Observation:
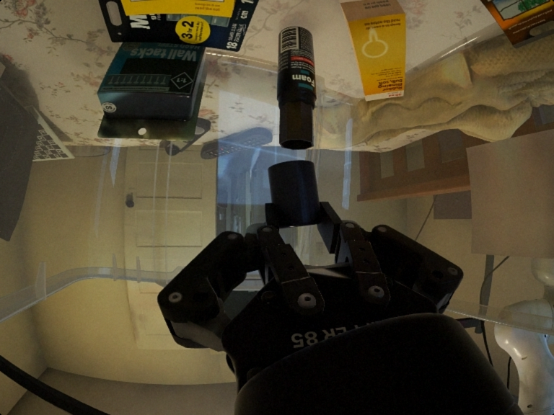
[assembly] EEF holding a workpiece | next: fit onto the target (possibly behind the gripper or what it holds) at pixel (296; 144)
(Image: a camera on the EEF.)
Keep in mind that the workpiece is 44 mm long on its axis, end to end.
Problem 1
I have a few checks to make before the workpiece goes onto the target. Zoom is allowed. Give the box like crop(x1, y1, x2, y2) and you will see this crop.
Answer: crop(200, 110, 380, 290)
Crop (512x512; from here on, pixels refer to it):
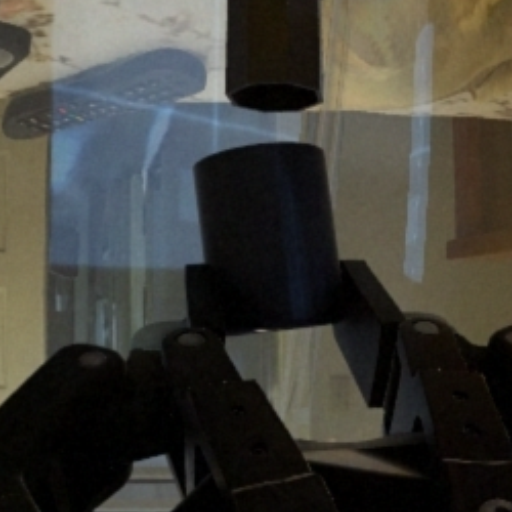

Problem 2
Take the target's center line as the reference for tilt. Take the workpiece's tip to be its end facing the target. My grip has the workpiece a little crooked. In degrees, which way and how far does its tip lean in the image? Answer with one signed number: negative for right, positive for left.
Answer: 8°

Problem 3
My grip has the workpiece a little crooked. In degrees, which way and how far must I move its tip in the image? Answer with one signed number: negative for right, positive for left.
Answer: -8°

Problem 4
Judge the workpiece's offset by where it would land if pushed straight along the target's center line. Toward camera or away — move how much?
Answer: 13.9 mm away from the camera.

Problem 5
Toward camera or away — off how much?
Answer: 13.9 mm toward the camera.

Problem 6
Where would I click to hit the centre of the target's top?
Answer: (275, 98)

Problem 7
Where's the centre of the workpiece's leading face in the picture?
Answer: (258, 161)

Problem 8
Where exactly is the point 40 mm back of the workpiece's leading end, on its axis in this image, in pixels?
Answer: (278, 314)

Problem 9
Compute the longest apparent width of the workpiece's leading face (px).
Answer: 133 px

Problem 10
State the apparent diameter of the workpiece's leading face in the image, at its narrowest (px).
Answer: 33 px

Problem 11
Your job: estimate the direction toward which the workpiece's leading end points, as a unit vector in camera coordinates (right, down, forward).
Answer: [-0.12, -0.99, 0.08]

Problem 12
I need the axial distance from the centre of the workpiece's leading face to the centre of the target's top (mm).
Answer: 22.1 mm

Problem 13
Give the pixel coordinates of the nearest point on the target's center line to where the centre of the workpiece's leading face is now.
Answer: (275, 173)

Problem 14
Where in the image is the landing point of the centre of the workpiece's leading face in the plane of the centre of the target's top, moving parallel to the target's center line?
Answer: (259, 81)

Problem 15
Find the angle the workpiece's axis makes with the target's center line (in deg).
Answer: 8°
